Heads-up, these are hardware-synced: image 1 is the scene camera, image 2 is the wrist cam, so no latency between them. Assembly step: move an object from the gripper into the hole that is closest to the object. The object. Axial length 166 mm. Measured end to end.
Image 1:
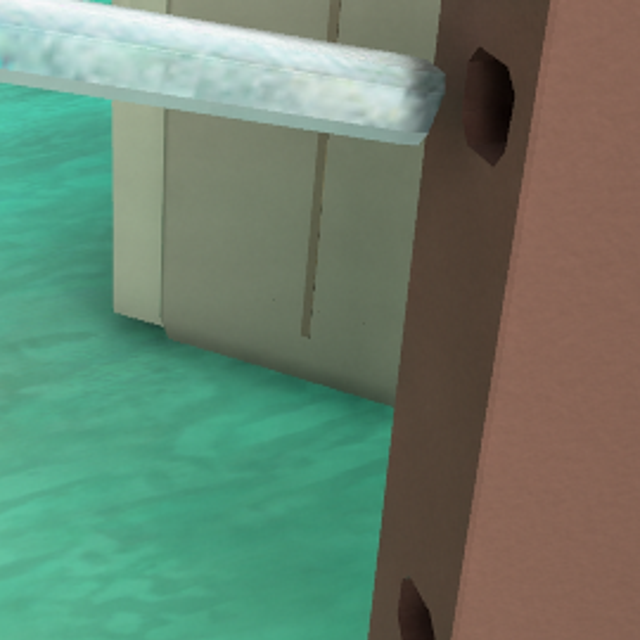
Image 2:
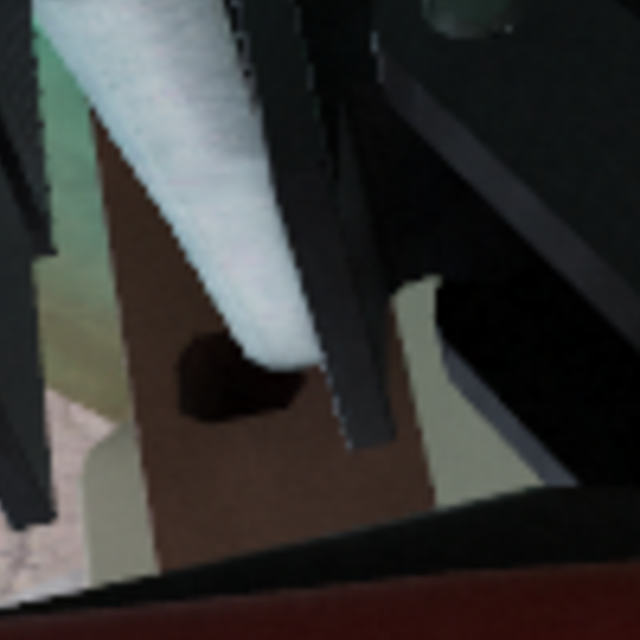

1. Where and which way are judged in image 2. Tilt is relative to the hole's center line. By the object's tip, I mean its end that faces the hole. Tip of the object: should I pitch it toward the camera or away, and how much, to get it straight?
Toward, 14°
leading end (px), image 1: [422, 103]
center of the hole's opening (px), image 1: [486, 107]
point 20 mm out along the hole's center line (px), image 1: [265, 127]
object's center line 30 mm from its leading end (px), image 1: [116, 50]
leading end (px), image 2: [301, 329]
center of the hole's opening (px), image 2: [238, 372]
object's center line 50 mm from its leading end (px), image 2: [236, 186]
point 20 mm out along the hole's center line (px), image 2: [200, 273]
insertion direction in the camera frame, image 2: [0.11, 0.50, 0.86]
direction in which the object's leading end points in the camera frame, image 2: [0.07, 0.27, 0.96]
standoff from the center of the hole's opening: 4 mm
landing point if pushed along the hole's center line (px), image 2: [306, 346]
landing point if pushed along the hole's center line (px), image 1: [460, 99]
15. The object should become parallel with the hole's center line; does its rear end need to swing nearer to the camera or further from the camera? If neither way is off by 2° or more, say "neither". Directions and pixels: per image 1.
further
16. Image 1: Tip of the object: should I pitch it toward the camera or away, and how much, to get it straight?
Toward, 5°
